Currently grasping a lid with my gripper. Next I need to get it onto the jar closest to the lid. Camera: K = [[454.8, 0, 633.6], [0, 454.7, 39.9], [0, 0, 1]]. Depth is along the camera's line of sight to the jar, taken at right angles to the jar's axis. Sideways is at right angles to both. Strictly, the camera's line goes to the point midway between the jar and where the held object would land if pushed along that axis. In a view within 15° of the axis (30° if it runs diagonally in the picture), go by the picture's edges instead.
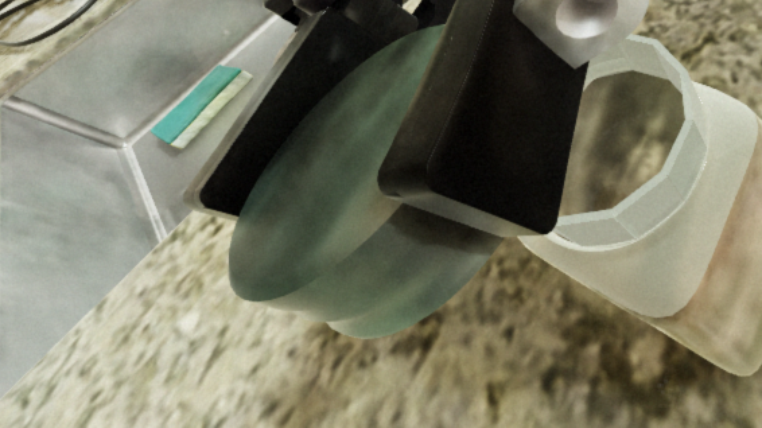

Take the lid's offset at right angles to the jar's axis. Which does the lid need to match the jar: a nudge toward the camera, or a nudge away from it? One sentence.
It needs a nudge toward the camera.
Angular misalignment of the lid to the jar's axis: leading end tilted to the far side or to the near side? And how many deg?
12° to the near side
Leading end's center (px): [437, 181]
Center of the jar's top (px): [588, 115]
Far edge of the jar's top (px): [526, 73]
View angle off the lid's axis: 58°
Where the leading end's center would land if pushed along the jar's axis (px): [460, 195]
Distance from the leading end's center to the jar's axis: 27 mm
